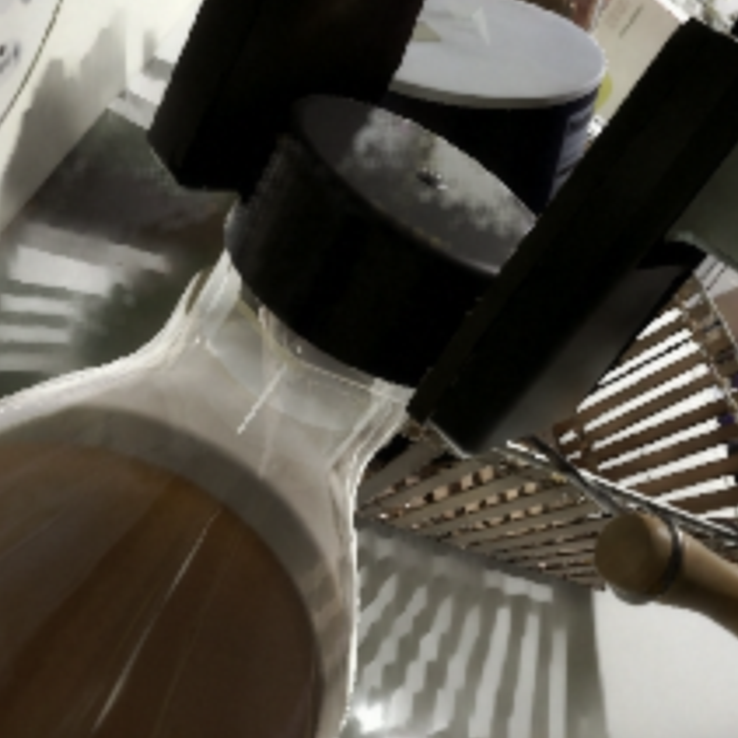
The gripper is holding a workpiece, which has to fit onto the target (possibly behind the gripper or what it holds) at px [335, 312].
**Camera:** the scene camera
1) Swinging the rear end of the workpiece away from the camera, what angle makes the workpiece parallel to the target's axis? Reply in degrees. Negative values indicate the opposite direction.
-2
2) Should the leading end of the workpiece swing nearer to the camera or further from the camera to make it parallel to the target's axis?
further
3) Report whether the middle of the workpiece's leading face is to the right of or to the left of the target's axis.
right
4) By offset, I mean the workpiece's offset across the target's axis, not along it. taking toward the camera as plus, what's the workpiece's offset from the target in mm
-2 mm
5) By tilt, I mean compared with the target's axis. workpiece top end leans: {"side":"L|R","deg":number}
{"side":"L","deg":4}
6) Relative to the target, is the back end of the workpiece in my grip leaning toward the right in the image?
No
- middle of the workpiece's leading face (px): [366, 290]
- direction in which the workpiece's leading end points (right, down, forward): [-0.51, 0.71, 0.49]
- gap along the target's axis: 3 mm
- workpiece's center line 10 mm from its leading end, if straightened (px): [420, 215]
